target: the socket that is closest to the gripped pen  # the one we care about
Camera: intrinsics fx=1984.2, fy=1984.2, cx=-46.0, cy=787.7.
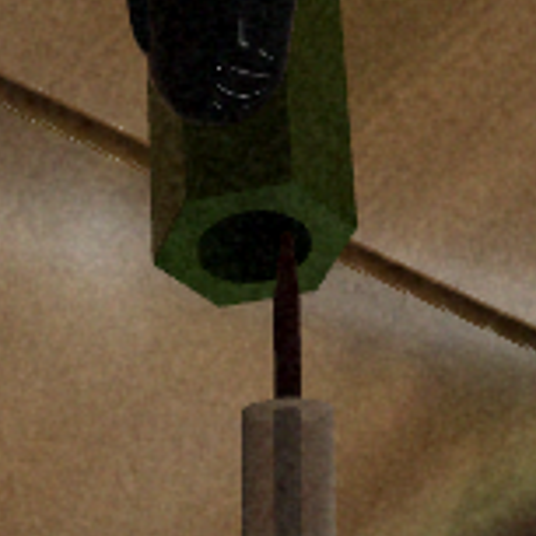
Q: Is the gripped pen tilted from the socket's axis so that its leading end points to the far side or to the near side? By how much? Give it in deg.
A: 18° to the near side
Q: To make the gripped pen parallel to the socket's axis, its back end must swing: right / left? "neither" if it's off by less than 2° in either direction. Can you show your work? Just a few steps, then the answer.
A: Leading end at (286, 232)
20 mm back along its center line: (287, 455)
If it were straight, that would be at (298, 425)
The difference has a component of 11.7 px left
At about 11.82 px/mm, that's 11.7 / 11.82 = 1.0 mm
Its back end leans asin(1.0 / 20) = 3° that way, so its leading end points right
Answer: Right
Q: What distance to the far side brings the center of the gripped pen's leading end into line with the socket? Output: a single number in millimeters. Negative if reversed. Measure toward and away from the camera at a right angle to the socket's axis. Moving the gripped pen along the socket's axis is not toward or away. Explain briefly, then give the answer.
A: Leading end at (286, 232), socket at (253, 247)
Gap along the axis ≈ 3.0 mm
Pushed straight in, it lands at (285, 205)
Its miss has a component of 39.0 px to the near side
Scale that way ≈ 7.09 px/mm
Offset = 39.0 / 7.09 = 5.5 mm
Answer: 5.5
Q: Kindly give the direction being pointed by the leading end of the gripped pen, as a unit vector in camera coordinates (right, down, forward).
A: [0.01, -1.00, 0.08]
